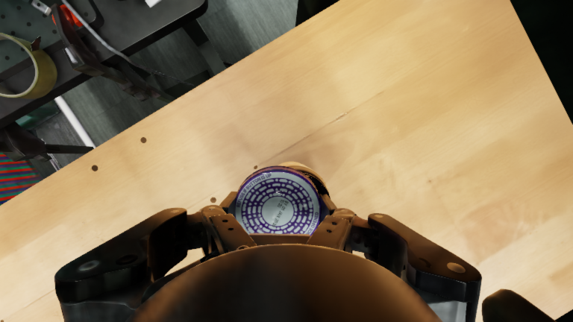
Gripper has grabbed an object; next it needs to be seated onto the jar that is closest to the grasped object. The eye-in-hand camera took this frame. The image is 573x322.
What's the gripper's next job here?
Swing the object's rear end 10 degrees up in the image, pivoting on its leading end. Move the object 16.2 mm right and 5.6 mm down in the image. Then push it straight on.
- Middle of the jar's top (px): (297, 209)
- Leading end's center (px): (277, 206)
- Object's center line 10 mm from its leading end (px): (277, 212)
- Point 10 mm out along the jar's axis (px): (298, 213)
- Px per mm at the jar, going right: 1.2
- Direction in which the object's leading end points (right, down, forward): [-0.04, -0.21, 0.98]
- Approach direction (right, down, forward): [-0.03, -0.04, 1.00]
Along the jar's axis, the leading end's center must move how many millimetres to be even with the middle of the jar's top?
Unclear at this size: roughly 3 to 22 mm. A closer look would help.
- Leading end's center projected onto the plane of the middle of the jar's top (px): (278, 203)
